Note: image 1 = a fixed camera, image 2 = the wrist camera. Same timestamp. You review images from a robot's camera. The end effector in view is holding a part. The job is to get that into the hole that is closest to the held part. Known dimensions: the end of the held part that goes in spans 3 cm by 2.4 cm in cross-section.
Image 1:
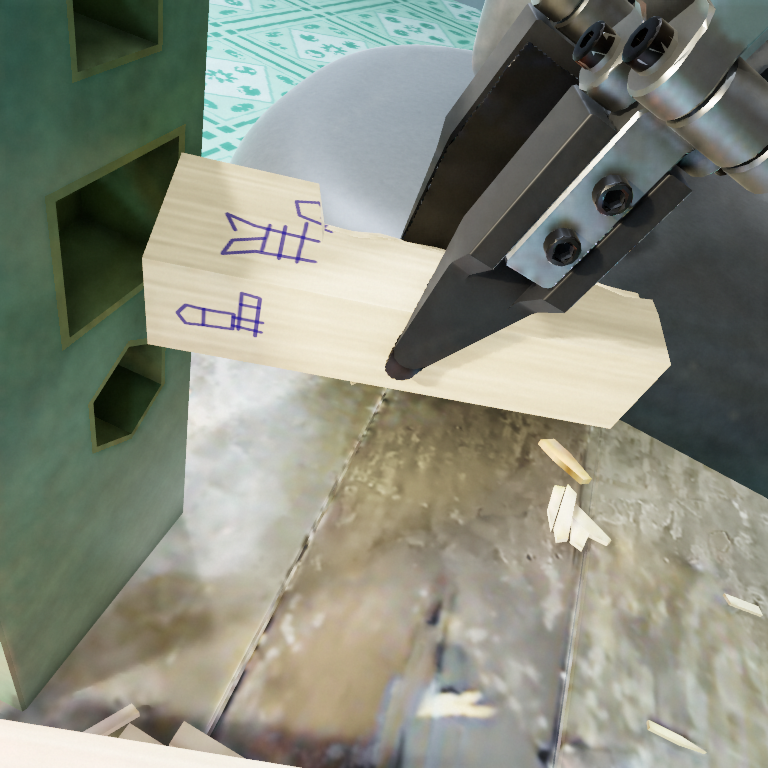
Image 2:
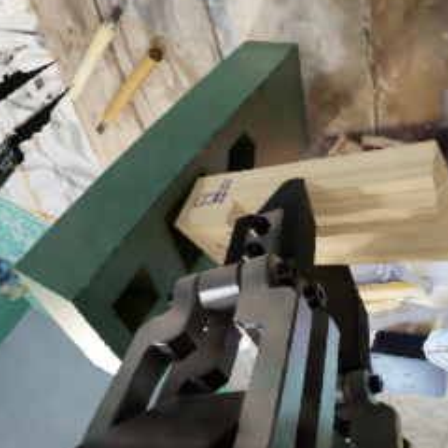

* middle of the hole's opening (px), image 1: (125, 234)
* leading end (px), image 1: (164, 248)
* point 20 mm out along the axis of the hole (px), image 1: (215, 272)
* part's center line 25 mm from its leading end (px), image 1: (289, 274)
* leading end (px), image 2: (208, 222)
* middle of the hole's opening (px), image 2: (194, 223)
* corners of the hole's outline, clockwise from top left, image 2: (202, 171), (220, 228), (188, 273), (163, 218)
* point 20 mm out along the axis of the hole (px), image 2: (234, 234)
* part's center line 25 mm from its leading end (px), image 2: (254, 219)
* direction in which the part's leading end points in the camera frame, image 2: [-0.83, 0.15, 0.54]
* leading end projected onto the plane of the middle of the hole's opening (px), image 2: (194, 218)
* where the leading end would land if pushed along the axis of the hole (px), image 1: (132, 234)

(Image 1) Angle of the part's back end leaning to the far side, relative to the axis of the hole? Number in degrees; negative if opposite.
17

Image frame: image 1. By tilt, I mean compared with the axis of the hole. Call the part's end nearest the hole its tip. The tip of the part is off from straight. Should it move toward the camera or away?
away

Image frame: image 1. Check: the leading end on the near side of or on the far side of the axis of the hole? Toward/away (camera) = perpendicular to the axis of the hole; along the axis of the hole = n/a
far side

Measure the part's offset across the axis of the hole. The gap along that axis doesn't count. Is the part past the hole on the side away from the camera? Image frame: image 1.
Yes

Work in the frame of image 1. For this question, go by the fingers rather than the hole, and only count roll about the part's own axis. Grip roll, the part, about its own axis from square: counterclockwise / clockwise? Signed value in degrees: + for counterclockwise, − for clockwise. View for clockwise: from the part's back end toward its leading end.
11

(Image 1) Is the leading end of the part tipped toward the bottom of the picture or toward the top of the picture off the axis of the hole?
down

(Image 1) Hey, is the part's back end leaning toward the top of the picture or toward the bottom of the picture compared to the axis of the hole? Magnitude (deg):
12° up

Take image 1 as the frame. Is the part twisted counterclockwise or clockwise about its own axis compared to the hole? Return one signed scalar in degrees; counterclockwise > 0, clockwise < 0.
11
